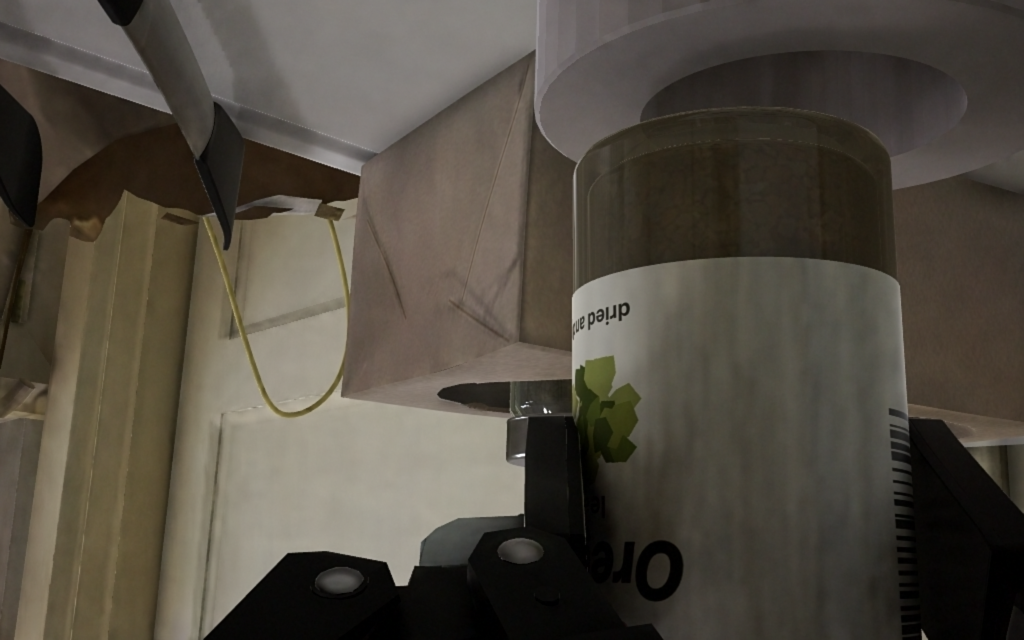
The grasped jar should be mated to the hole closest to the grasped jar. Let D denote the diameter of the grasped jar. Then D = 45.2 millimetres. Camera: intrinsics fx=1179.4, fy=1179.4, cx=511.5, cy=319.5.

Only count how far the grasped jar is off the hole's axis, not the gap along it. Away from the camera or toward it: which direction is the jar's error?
Toward the camera.
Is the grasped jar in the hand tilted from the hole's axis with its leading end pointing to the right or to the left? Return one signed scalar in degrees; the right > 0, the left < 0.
-1
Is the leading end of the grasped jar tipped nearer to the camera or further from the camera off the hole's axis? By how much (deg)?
Nearer, 1 deg
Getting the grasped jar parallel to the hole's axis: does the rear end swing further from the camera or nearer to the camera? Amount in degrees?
Nearer, 1 deg
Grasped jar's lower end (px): (727, 159)
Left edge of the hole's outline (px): (640, 126)
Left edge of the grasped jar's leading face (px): (577, 169)
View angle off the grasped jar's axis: 71 deg
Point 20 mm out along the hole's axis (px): (801, 244)
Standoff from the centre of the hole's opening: 10.1 mm
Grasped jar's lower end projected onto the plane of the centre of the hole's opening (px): (727, 94)
